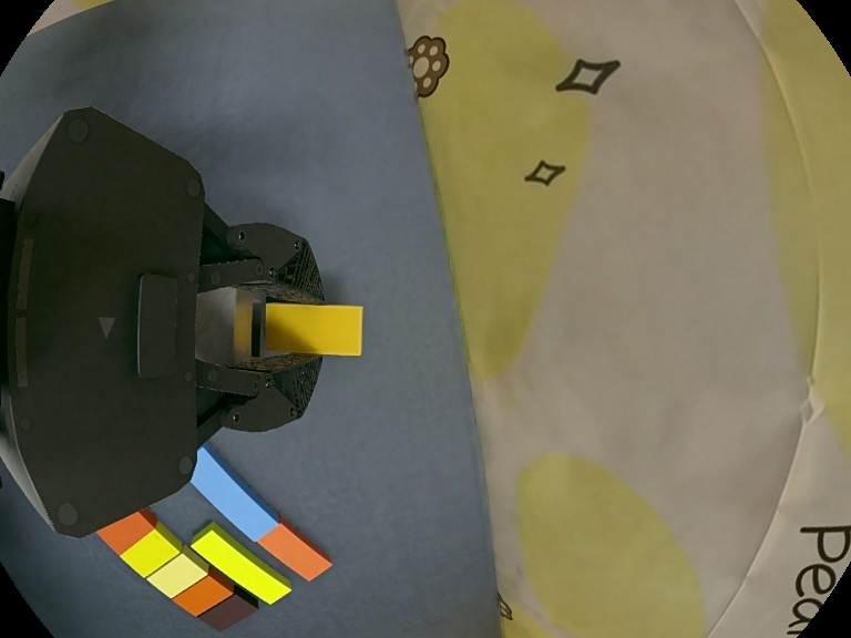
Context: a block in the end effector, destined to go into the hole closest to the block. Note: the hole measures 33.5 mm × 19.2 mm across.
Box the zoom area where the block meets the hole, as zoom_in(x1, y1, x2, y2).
zoom_in(200, 240, 400, 440)
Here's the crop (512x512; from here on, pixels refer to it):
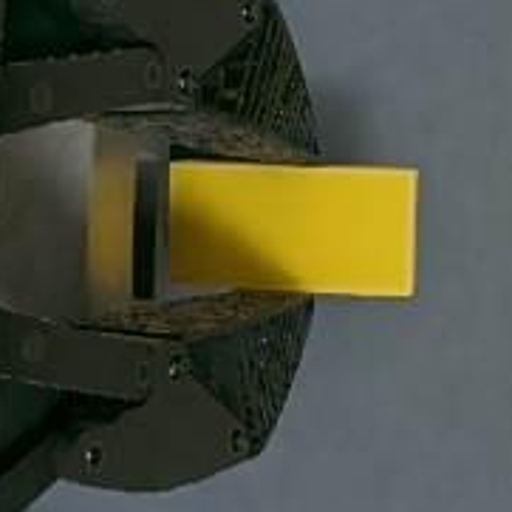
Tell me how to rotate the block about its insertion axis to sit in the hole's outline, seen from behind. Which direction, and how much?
Clockwise, 5 degrees
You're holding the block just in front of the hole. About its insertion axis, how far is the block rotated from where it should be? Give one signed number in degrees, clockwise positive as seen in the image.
-5°
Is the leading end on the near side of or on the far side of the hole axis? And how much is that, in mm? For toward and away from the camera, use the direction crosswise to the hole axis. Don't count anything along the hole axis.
Hard to tell from this view: probably between 2.0 mm to the near side and 8.0 mm to the far side. I'd look again from closer, or from another side.
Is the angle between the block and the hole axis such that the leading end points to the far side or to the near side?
far side
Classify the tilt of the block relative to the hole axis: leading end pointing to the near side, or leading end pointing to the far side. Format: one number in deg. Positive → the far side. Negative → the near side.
4
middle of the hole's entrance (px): [144, 232]
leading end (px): [176, 221]
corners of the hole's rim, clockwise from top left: [136, 156], [159, 161], [154, 301], [131, 310]
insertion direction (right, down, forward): [-0.98, -0.05, -0.21]
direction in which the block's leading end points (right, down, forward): [-0.99, -0.04, -0.14]
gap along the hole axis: 6.2 mm
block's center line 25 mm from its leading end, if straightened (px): [278, 226]
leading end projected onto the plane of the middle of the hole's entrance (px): [152, 220]
